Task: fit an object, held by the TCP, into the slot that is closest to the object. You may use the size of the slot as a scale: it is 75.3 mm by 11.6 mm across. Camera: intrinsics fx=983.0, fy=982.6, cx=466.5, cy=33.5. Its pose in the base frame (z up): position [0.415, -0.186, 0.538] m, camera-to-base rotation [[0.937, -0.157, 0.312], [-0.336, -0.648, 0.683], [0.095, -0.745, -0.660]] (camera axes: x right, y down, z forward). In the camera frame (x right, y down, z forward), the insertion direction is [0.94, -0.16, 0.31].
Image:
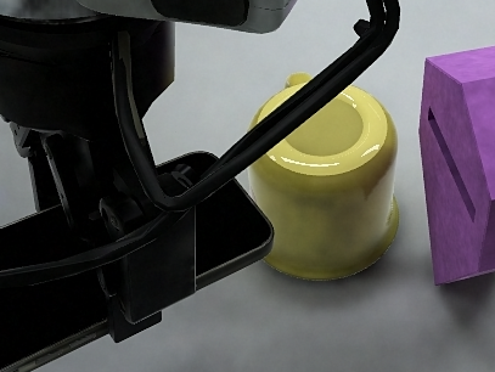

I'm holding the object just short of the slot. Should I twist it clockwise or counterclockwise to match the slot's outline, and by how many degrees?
Clockwise, 2 degrees.
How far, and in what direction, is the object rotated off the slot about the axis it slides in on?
2 degrees counterclockwise
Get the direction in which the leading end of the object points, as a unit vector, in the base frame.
[0.94, 0.33, -0.10]
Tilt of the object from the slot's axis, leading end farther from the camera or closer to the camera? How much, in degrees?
Farther, 17°
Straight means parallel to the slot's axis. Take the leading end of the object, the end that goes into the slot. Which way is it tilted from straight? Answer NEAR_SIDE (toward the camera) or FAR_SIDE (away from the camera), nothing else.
FAR_SIDE
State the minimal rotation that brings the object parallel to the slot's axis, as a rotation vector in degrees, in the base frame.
[0, -6, -20]
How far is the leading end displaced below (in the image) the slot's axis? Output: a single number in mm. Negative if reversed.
-4.9
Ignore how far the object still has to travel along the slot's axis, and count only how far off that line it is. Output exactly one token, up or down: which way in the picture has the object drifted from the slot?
up
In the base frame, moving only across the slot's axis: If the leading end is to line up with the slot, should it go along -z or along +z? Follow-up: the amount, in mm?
-z, 3.7 mm
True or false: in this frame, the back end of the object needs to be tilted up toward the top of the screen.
True
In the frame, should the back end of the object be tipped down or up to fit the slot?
up
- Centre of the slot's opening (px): (450, 162)
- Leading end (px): (244, 195)
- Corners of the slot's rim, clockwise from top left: (429, 105), (475, 210), (473, 224), (427, 119)
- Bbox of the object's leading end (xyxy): [214, 151, 277, 241]
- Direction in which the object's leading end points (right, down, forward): [0.76, -0.29, 0.58]
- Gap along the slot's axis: 107.8 mm
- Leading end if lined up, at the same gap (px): (246, 205)
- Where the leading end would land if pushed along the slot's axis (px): (449, 153)
